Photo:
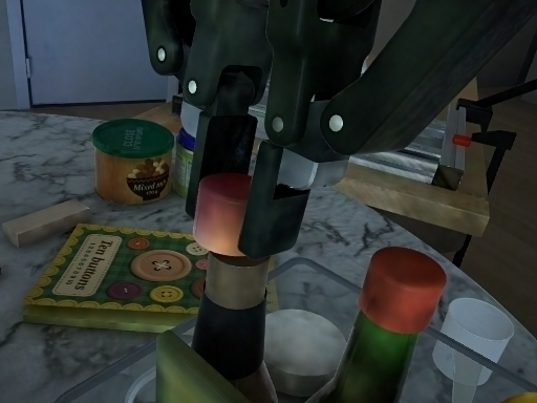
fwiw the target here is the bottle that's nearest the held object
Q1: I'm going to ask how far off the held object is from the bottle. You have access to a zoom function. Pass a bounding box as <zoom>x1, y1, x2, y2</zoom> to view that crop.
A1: <zoom>160, 160, 290, 290</zoom>
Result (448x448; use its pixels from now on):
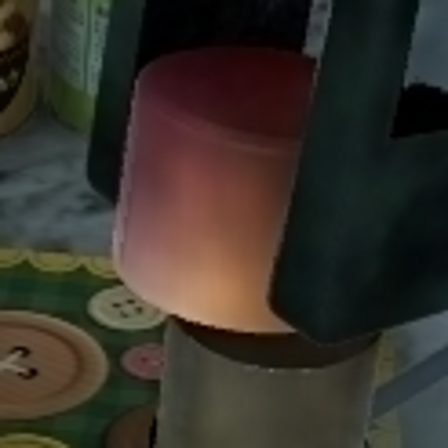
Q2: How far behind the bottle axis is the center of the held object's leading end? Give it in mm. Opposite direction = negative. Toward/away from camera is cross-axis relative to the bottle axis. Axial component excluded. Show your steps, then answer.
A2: Lower end at [241, 270], bottle at [278, 305]
Gap along the axis ≈ 2.8 mm
Pushed straight on, it lands at [238, 293]
Its miss has a component of 6.9 px away from the viewer
Scale that way ≈ 5.63 px/mm
Offset = 6.9 / 5.63 = 1.2 mm
So: 1.2
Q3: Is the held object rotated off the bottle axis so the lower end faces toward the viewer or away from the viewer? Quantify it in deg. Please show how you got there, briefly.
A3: If it were straight, the held object would be seen about 57° from end-on
It's seen about 63° from end-on
Its top leans 63 - 57 = 6° away from the viewer, so its lower end points toward the viewer
So: toward, 6 degrees
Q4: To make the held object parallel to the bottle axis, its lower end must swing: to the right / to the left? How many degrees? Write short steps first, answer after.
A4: Lower end at [241, 270]
10 mm back along its center line: [256, 178]
If it were straight, that would be at [251, 182]
The difference has a component of 4.3 px to the right
At about 10.57 px/mm, that's 4.3 / 10.57 = 0.4 mm
Its top leans asin(0.4 / 10) = 2° that way, so its lower end points to the left
So: right, 2 degrees
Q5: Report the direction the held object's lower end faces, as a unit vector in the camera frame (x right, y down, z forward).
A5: [-0.18, 0.91, 0.38]
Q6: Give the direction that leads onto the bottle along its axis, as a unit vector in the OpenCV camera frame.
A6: [-0.14, 0.87, 0.46]
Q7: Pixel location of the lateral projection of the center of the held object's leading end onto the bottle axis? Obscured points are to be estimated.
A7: [281, 281]
